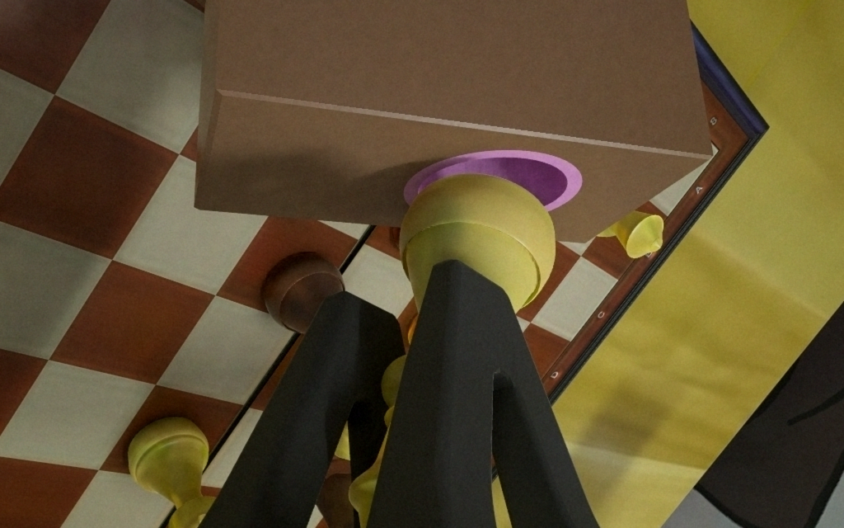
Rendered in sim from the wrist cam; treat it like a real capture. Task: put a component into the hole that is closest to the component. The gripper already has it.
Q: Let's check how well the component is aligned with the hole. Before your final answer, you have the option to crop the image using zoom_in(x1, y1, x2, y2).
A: zoom_in(280, 20, 660, 400)
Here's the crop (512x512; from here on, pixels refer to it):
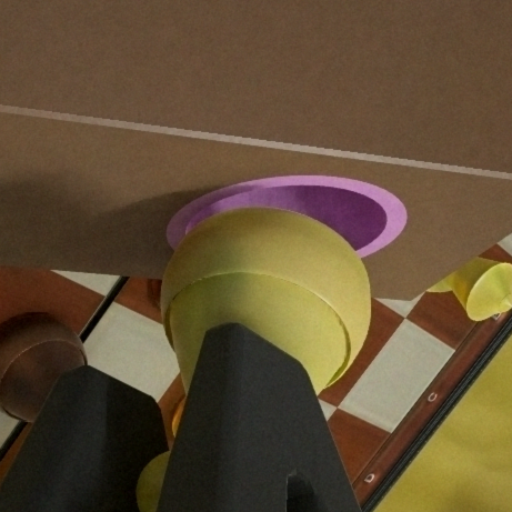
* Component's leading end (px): (271, 277)
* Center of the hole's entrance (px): (285, 230)
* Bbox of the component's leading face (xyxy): [174, 202, 370, 343]
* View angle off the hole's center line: 66°
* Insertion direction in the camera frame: [-0.04, -0.95, 0.32]
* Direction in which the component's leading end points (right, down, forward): [0.22, -0.74, 0.64]
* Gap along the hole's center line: 8.3 mm
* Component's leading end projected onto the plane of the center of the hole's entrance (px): (267, 217)
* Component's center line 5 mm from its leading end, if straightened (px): (274, 314)
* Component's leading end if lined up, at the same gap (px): (290, 288)

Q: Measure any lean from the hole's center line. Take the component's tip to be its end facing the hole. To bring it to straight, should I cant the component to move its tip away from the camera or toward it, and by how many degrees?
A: Tip toward the camera, 24°

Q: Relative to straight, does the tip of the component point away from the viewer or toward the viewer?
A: away

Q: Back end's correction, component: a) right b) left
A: a

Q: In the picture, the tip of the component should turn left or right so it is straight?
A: left

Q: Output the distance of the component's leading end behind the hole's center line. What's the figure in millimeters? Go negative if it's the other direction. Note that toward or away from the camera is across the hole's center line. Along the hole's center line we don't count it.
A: -4.6

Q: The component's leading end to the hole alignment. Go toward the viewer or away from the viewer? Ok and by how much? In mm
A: Away, 4.6 mm
